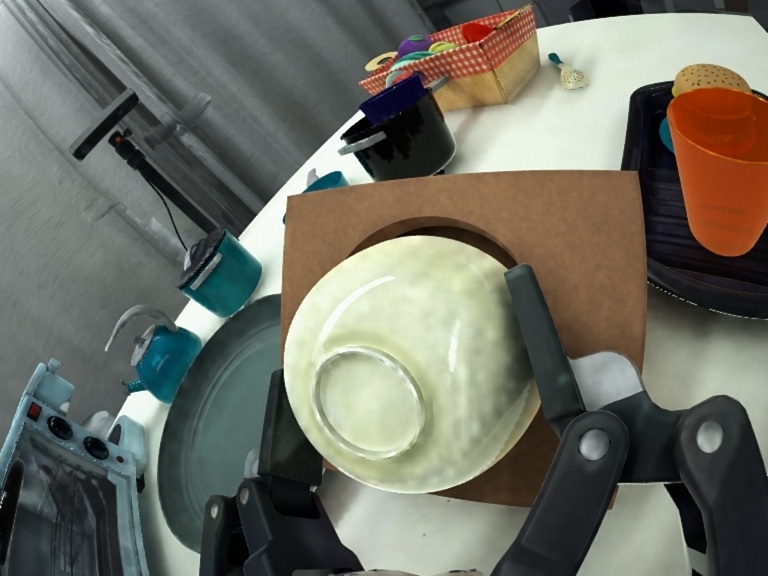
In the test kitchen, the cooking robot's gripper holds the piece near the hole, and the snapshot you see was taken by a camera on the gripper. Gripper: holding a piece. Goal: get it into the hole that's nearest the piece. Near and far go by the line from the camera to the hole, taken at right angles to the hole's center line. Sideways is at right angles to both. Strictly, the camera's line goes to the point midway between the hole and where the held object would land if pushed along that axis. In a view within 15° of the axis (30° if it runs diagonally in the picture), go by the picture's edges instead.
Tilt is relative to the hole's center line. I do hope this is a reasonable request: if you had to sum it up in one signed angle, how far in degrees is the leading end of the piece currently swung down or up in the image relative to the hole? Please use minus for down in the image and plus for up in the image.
+5°
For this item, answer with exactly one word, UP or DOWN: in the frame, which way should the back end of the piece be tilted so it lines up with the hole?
UP
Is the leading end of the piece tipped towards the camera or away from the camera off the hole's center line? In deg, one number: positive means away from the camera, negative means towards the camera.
-4
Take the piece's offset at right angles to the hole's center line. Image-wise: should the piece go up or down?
Up
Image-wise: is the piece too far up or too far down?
Too far down
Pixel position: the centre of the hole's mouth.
(422, 327)
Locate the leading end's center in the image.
(418, 361)
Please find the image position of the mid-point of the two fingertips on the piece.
(392, 318)
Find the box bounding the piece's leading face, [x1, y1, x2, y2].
[314, 236, 549, 467]
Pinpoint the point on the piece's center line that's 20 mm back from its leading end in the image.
(393, 382)
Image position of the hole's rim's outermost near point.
(530, 279)
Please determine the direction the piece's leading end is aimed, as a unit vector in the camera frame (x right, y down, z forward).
[0.42, -0.08, 0.90]
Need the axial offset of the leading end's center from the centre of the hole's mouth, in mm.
15.1 mm
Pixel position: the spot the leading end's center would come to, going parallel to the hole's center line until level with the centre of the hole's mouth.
(431, 354)
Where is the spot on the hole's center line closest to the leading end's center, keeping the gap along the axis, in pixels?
(408, 330)
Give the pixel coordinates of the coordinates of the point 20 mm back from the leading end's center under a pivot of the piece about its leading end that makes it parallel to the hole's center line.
(395, 374)
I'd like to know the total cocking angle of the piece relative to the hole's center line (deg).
7°
